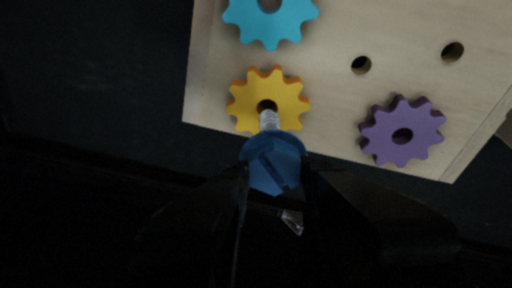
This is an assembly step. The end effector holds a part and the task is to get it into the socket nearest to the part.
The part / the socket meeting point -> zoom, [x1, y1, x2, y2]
[210, 70, 310, 170]
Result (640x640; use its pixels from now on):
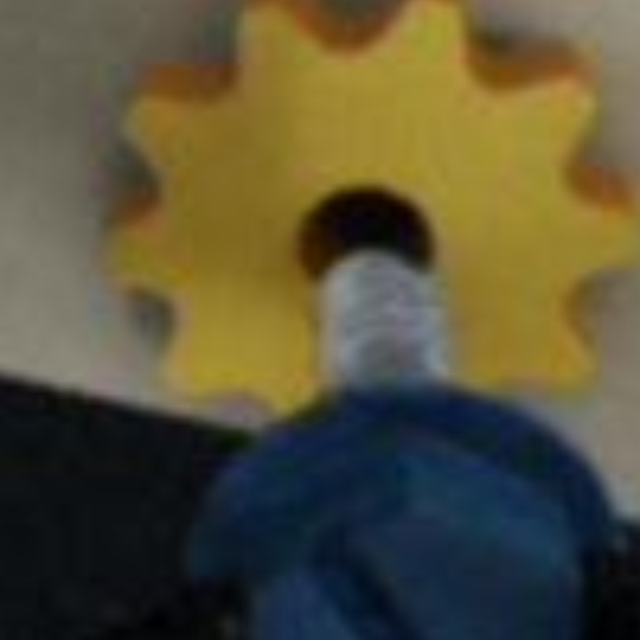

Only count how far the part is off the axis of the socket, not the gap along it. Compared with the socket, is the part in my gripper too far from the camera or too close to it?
It's too far from the camera.

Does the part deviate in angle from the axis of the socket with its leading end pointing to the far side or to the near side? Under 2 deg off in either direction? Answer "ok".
Far side

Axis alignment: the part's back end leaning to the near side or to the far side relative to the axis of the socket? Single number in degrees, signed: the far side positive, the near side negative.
-3

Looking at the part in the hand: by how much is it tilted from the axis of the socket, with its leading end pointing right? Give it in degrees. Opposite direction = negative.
-5
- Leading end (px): [368, 300]
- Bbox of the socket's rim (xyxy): [298, 187, 432, 308]
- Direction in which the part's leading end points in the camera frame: [-0.01, -0.53, 0.85]
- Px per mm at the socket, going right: 10.1
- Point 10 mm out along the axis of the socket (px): [361, 298]
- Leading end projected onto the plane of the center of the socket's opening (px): [369, 282]
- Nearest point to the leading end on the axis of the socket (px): [363, 266]
